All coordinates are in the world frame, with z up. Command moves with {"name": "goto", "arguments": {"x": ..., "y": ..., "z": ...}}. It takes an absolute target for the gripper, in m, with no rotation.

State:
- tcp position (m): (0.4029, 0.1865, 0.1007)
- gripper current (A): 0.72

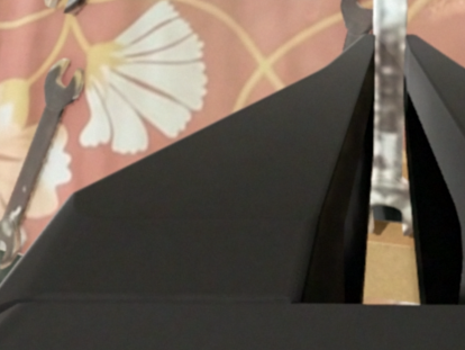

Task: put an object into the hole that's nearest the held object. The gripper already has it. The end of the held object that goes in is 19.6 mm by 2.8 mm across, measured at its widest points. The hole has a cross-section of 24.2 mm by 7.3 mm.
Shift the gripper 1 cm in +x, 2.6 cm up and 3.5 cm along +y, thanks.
{"name": "goto", "arguments": {"x": 0.4129, "y": 0.2215, "z": 0.1267}}
